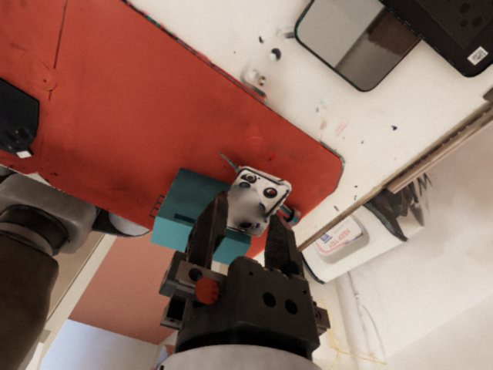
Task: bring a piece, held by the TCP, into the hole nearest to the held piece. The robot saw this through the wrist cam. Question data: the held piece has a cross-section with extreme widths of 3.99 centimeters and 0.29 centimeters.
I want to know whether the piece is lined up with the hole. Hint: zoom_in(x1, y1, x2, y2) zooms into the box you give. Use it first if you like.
zoom_in(110, 110, 310, 310)
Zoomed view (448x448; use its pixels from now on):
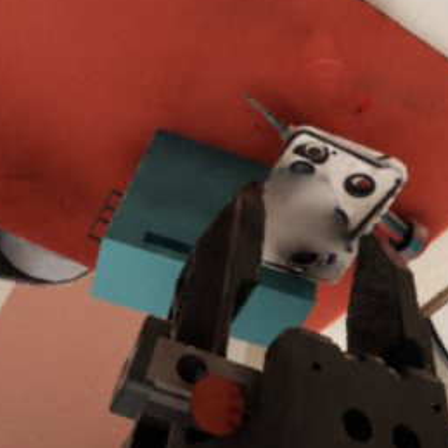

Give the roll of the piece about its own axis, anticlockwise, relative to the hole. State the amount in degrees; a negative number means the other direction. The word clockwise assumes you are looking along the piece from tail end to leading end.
1

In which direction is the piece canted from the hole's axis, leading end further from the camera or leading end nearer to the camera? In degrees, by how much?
further, 1°

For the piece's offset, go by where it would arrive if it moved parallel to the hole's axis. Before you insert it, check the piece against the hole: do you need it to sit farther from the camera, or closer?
Closer

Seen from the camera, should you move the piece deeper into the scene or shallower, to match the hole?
Shallower

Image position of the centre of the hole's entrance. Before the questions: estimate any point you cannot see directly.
[202, 253]

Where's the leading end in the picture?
[284, 269]

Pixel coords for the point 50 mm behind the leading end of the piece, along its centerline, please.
[339, 175]

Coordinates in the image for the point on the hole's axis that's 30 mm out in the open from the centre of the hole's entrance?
[225, 195]

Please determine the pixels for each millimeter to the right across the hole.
2.8

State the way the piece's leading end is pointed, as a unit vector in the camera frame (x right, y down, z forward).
[-0.37, 0.70, 0.62]

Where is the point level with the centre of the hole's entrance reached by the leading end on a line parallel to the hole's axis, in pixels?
[282, 272]

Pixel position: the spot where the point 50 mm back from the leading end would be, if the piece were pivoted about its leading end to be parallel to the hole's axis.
[338, 172]
